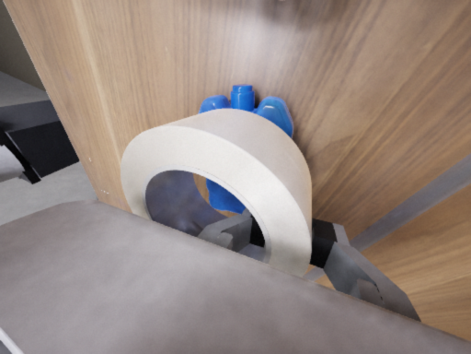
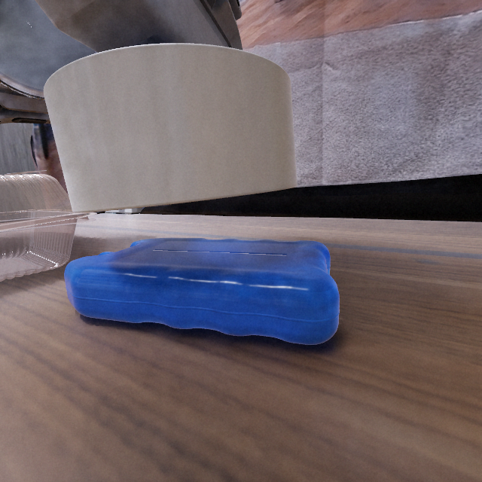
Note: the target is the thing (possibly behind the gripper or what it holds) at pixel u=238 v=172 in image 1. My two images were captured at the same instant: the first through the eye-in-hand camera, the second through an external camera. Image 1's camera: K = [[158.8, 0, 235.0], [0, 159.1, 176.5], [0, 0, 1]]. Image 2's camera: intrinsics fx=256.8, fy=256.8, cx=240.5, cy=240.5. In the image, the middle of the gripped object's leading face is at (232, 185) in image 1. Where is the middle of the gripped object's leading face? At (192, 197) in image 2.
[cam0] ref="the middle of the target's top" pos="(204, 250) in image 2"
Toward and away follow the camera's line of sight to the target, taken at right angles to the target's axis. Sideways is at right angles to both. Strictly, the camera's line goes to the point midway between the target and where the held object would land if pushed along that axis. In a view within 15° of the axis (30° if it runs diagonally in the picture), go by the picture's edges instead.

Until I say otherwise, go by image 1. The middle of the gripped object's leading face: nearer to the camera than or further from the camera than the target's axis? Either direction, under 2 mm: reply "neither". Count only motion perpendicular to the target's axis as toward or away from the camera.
nearer

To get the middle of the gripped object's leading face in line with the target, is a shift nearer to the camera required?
no

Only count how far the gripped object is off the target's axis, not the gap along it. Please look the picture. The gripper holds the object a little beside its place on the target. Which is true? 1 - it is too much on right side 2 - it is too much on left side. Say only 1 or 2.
1

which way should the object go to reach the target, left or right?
left

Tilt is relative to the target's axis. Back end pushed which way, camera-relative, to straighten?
Away from the camera.

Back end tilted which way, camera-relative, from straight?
Toward the camera.

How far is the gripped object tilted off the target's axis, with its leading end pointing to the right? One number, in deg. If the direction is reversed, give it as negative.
4

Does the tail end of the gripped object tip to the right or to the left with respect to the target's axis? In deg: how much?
left, 4 degrees
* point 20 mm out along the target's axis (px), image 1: (230, 184)
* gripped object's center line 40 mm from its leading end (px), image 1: (207, 218)
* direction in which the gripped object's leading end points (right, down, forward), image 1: [0.38, -0.48, 0.79]
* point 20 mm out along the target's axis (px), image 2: (202, 214)
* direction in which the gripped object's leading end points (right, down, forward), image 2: [0.11, 0.97, 0.21]
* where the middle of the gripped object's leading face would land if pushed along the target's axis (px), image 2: (196, 248)
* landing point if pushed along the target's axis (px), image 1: (243, 167)

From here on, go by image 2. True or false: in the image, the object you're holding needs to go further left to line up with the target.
False

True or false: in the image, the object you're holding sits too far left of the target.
True

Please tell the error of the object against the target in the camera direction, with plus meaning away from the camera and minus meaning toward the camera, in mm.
+8 mm

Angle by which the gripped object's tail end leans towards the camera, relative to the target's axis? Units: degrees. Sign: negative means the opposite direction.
0

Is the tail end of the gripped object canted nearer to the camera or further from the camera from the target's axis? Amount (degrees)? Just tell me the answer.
0 degrees
